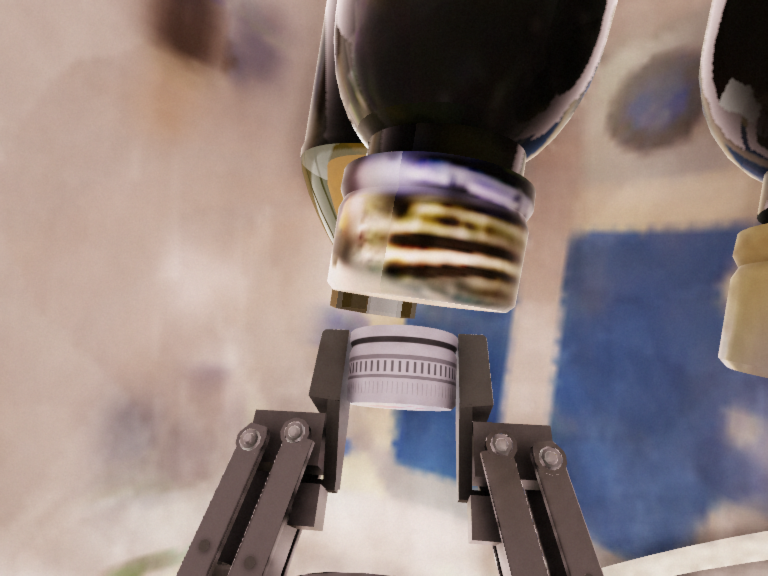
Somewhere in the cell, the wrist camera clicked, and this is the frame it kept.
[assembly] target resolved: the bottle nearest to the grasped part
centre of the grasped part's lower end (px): (403, 337)
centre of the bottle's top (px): (372, 312)
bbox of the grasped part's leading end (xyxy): [351, 324, 457, 347]
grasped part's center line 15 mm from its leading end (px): (401, 393)
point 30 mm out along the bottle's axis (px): (354, 419)
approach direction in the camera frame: [0.16, -0.99, 0.01]
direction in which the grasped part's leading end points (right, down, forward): [0.06, -0.95, 0.32]
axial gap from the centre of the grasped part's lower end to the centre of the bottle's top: 5.4 mm
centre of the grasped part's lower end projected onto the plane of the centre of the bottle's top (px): (407, 318)
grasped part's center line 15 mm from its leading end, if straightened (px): (395, 391)

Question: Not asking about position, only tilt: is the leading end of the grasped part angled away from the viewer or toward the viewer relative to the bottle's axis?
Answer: away

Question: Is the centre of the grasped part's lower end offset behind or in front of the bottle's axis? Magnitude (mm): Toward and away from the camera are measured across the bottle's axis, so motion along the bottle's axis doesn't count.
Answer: Can't tell exactly from this view: probably between 14.0 mm in front and 4.0 mm behind. A closer look or another angle would help.

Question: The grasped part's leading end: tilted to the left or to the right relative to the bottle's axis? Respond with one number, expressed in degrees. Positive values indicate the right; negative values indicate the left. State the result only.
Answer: -5.4

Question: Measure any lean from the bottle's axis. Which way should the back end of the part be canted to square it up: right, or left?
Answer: It should be canted left.

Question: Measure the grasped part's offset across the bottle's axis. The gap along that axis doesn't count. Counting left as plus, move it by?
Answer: 9.8 mm

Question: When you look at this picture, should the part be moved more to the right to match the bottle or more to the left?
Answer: left
